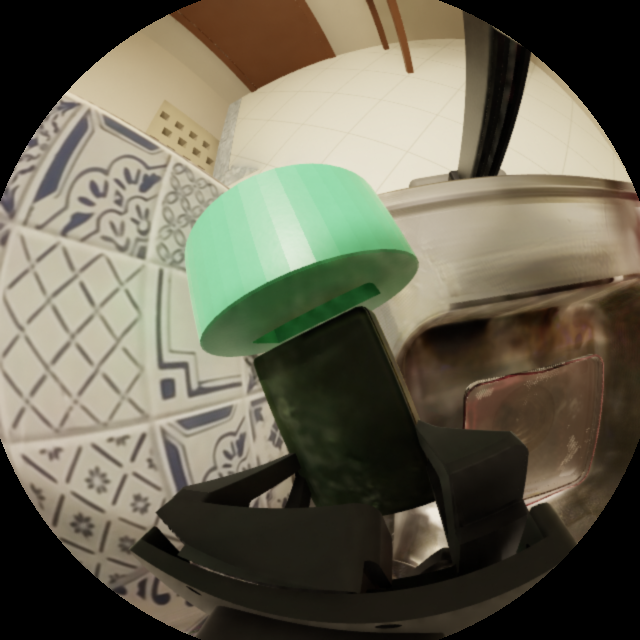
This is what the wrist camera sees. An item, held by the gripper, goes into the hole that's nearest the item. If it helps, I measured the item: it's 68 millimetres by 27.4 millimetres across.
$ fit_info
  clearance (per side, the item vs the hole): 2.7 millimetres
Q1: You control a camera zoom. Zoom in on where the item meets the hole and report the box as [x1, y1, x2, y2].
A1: [150, 180, 500, 530]
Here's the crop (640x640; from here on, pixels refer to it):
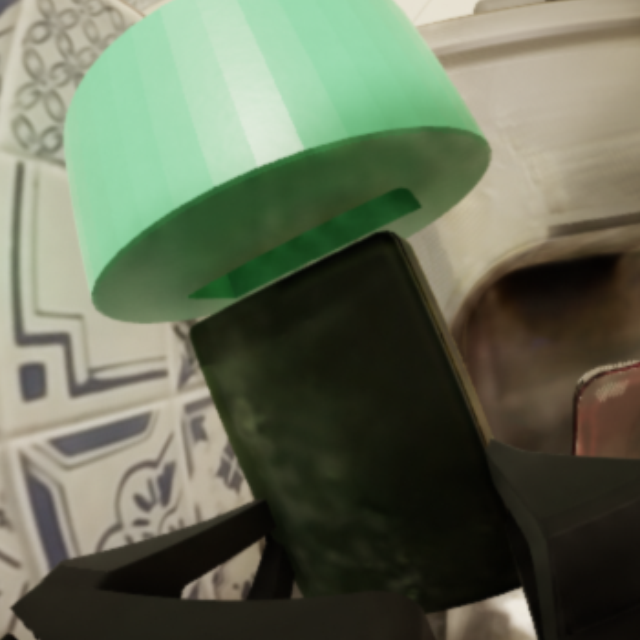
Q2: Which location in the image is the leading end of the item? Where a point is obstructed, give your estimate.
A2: (291, 281)
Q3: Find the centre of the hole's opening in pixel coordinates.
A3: (302, 251)
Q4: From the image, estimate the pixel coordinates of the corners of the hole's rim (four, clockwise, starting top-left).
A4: (177, 299), (403, 181), (422, 206), (235, 298)
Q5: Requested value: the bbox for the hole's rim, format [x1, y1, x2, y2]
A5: [177, 181, 422, 299]
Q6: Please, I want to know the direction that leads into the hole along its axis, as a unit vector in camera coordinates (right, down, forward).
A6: [-0.36, -0.90, 0.22]
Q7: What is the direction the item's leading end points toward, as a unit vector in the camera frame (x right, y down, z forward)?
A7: [-0.38, -0.90, 0.23]
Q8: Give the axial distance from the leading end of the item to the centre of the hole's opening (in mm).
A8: 7.6 mm
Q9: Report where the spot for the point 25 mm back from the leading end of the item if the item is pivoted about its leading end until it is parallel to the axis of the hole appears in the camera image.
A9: (323, 362)
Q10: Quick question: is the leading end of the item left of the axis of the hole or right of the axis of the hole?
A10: left
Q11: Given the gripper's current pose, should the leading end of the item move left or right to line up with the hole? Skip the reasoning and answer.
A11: right
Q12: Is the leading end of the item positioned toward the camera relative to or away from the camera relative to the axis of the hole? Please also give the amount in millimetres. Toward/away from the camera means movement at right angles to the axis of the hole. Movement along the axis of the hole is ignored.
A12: Unclear from this view: probably between 8.0 mm toward and 2.0 mm away. I'd look again from closer, or from another side.
